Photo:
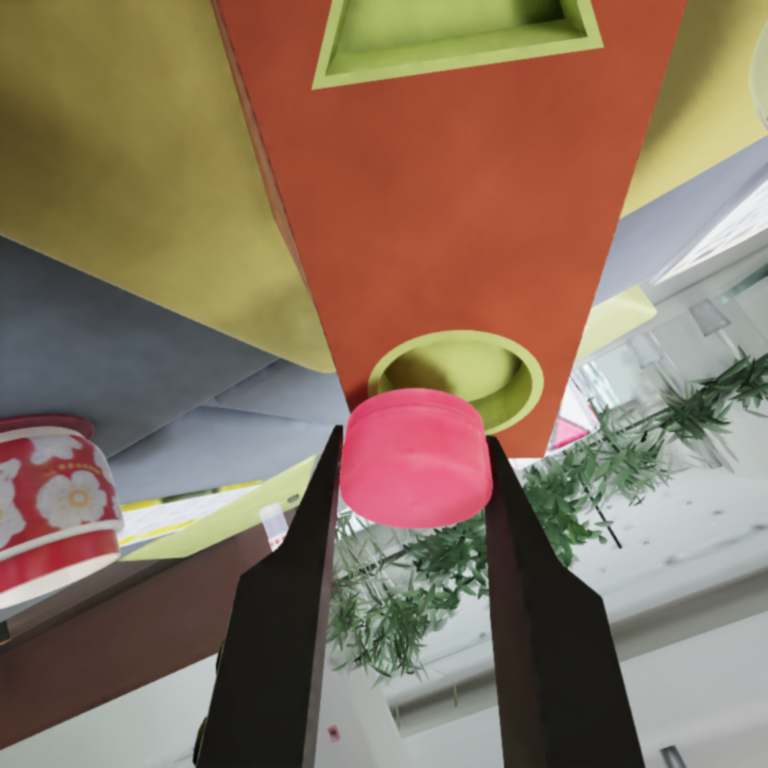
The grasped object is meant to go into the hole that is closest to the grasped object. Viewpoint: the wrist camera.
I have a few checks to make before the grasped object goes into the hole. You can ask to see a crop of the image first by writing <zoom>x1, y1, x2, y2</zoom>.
<zoom>230, 260, 630, 660</zoom>
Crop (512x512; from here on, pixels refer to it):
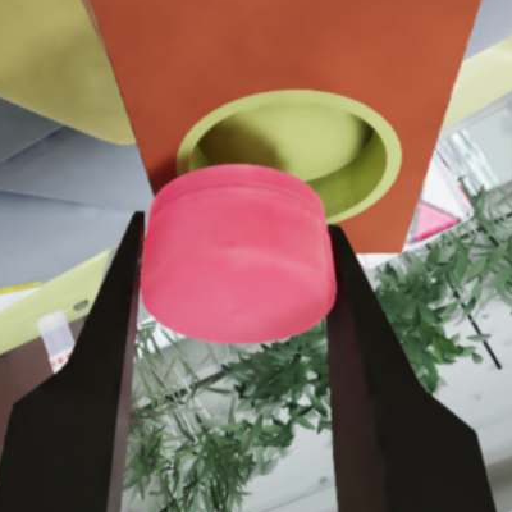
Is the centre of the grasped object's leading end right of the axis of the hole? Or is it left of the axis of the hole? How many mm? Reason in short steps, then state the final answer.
Leading end at (235, 218), hole at (285, 171)
Gap along the axis ≈ 6.6 mm
Pushed straight in, it lands at (235, 190)
Its miss has a component of 50.3 px left
Scale that way ≈ 5.39 px/mm
Offset = 50.3 / 5.39 = 9.3 mm
Answer: 9.3 mm left
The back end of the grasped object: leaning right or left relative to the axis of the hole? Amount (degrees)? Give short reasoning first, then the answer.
Leading end at (235, 218)
10 mm back along its center line: (236, 267)
If it were straight, that would be at (235, 267)
The difference has a component of 1.0 px right
At about 5.85 px/mm, that's 1.0 / 5.85 = 0.2 mm
Its back end leans asin(0.2 / 10) = 1° that way, so its leading end points left
Answer: 1 degree right
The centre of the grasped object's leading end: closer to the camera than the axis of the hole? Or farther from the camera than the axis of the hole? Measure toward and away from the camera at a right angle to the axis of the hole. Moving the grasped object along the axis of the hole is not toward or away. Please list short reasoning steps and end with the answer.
Leading end at (235, 218), hole at (285, 171)
Gap along the axis ≈ 6.6 mm
Pushed straight in, it lands at (235, 190)
Its miss has a component of 16.8 px farther from the camera
Scale that way ≈ 3.29 px/mm
Offset = 16.8 / 3.29 = 5.1 mm
Answer: farther
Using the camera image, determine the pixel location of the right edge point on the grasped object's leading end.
(324, 215)
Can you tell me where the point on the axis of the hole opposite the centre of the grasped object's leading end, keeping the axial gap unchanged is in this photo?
(287, 201)
